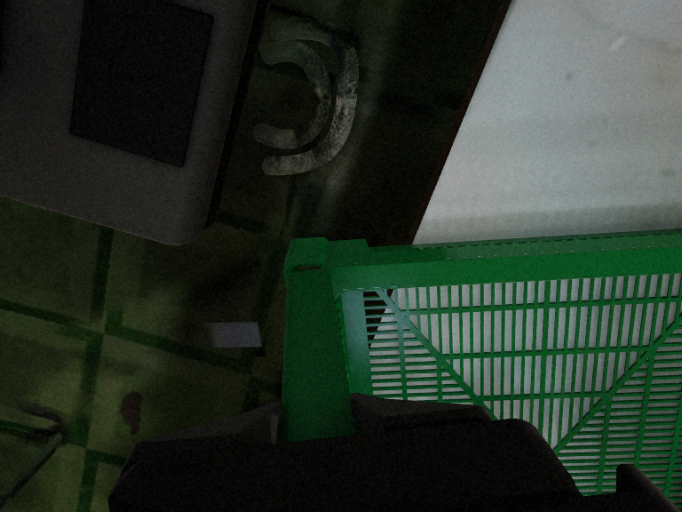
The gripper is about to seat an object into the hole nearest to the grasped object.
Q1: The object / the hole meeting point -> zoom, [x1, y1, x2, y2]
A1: [220, 220, 380, 380]
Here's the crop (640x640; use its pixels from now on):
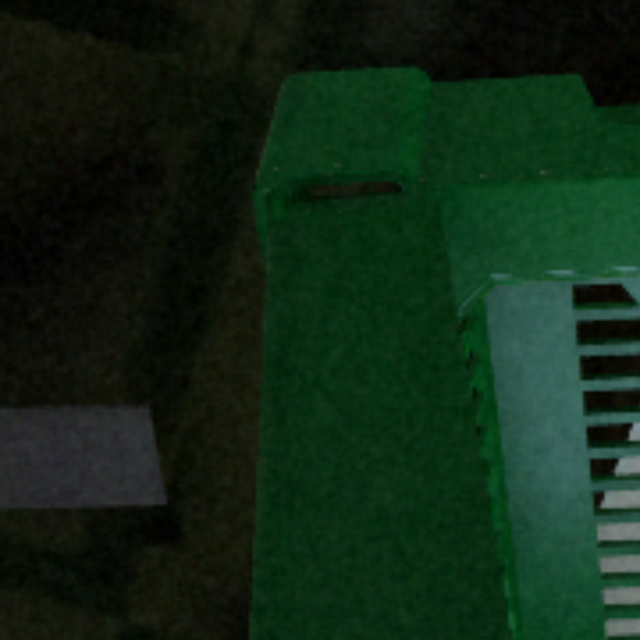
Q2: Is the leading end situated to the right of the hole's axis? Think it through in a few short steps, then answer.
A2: Leading end at (357, 262), hole at (341, 244)
Gap along the axis ≈ 4.9 mm
Pushed straight in, it lands at (361, 240)
Its miss has a component of 19.5 px to the right
Scale that way ≈ 8.66 px/mm
Offset = 19.5 / 8.66 = 2.3 mm
Answer: Yes
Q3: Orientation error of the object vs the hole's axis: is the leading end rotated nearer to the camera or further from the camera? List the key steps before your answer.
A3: If it were straight, the object would be seen about 32° from end-on
It's seen about 17° from end-on
Its rear end leans 32 - 17 = 15° nearer to the camera, so its leading end points further from the camera
Answer: Further
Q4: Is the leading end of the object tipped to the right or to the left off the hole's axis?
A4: Left
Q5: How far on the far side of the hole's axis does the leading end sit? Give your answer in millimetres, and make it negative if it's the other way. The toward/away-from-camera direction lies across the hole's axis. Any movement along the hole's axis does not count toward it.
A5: -1.1
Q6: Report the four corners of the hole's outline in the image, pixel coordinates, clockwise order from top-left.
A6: (262, 188), (402, 180), (418, 300), (281, 307)
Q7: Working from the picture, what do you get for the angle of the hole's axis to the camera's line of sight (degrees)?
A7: 32°
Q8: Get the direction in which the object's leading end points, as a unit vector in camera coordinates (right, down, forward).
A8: [-0.06, -0.25, 0.97]
